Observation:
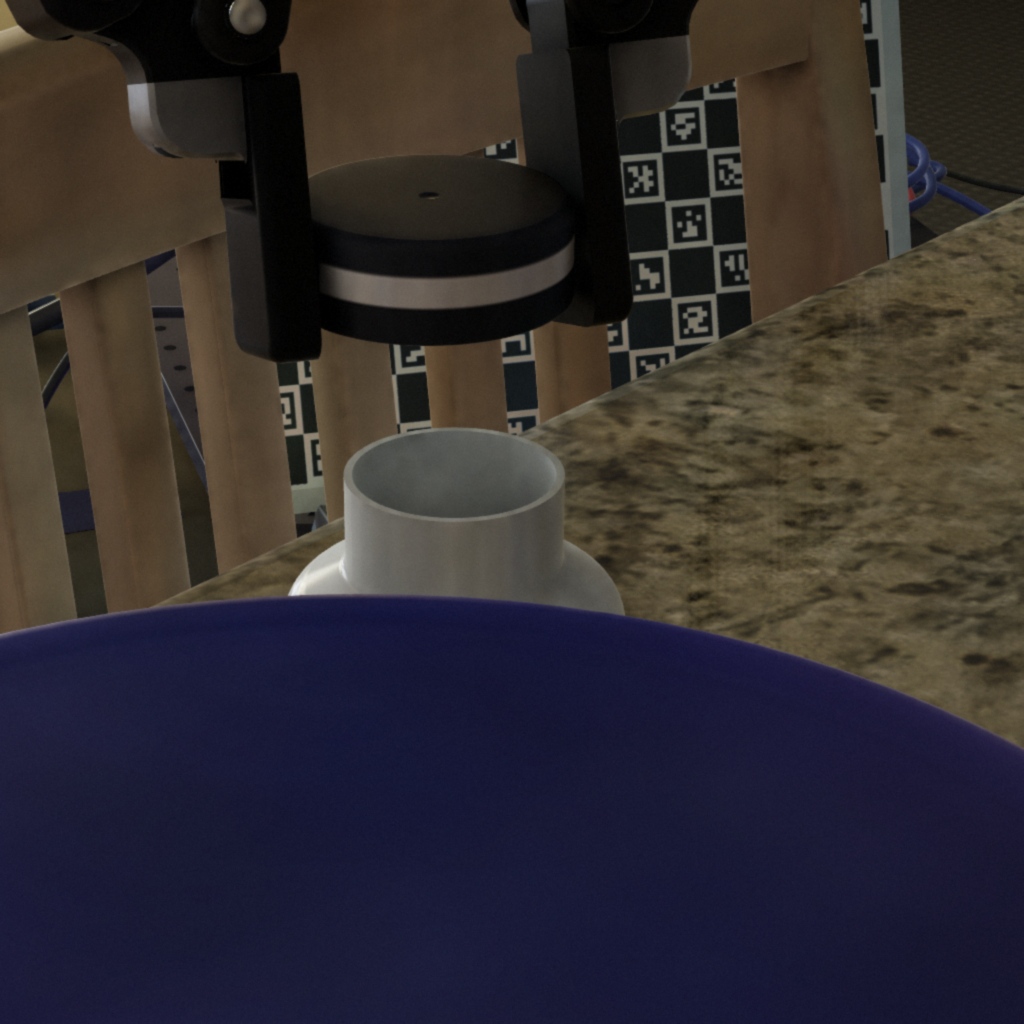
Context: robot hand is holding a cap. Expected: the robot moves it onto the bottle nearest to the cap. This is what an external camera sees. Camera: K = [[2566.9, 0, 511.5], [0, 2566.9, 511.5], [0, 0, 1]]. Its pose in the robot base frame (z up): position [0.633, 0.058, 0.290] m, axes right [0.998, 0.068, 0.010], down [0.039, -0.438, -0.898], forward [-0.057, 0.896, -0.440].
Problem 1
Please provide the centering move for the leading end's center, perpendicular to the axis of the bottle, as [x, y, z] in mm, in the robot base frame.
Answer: [3.4, -0.7, 0.0]
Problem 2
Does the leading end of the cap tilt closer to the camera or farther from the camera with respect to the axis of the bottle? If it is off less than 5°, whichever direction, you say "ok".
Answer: ok
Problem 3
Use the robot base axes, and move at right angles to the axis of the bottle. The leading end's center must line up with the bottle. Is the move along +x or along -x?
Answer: +x
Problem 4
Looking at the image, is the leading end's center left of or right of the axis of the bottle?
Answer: left
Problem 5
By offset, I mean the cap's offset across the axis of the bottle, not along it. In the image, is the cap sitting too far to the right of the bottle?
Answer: No
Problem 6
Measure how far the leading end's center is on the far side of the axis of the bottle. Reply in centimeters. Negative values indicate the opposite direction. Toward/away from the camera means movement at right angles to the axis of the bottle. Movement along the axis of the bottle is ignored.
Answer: +0.1
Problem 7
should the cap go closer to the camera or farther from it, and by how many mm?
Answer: closer to the camera, 1 mm
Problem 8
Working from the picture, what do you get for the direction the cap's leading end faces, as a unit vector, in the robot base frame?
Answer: [0.00, -0.01, -1.00]
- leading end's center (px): (430, 294)
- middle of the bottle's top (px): (454, 472)
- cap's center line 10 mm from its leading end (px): (429, 226)
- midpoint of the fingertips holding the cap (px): (439, 340)
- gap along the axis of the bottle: 2.7 cm
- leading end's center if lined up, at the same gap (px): (454, 297)
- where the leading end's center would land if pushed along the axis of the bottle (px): (431, 469)
